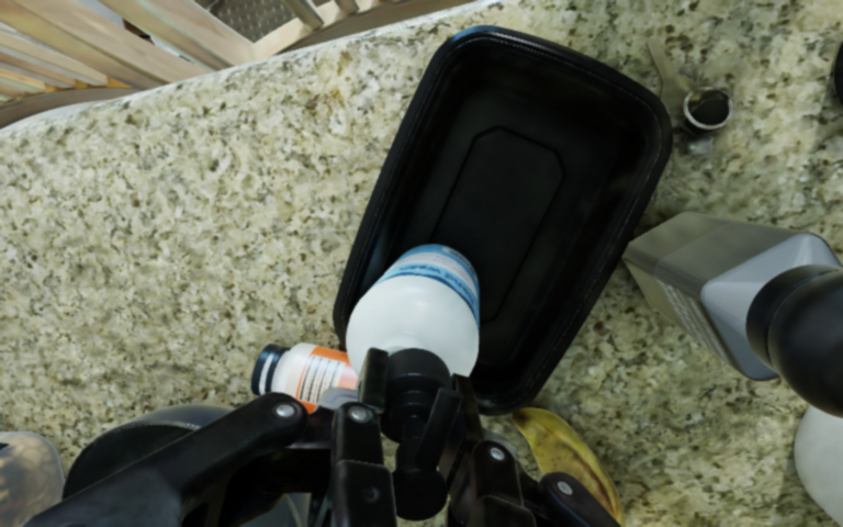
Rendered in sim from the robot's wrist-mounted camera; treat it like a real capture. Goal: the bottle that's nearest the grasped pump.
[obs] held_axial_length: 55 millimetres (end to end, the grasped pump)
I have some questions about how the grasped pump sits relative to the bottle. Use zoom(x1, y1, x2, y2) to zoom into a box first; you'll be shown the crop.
zoom(260, 247, 540, 527)
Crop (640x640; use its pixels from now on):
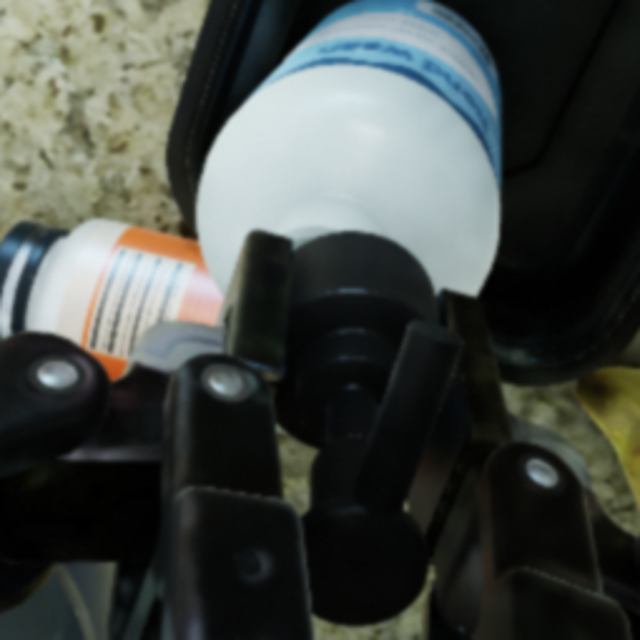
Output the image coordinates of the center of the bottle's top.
(317, 288)
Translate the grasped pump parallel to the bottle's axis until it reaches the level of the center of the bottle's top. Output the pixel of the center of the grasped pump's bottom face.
(366, 256)
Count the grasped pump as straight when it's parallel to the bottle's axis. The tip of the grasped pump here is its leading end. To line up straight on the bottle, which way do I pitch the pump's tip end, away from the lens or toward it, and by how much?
Away from the lens, 3°
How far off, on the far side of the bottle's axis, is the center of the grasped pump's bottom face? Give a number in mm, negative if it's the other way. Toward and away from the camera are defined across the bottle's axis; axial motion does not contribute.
-9.2
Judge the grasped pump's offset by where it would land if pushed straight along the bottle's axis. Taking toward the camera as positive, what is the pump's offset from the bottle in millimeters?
9.2 mm
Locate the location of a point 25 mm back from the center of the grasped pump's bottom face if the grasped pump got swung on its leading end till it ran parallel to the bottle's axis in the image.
(325, 387)
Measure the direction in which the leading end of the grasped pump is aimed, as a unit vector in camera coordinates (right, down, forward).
[-0.03, -0.28, 0.96]
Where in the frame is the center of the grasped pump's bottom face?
(350, 306)
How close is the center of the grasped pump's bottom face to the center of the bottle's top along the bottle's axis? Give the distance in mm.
20.4 mm
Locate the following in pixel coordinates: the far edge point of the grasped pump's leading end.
(324, 377)
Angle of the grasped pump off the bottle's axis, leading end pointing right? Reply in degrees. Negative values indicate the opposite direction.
-10
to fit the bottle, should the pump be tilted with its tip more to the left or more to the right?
right
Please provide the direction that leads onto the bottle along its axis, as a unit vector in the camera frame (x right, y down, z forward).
[0.12, -0.19, 0.97]
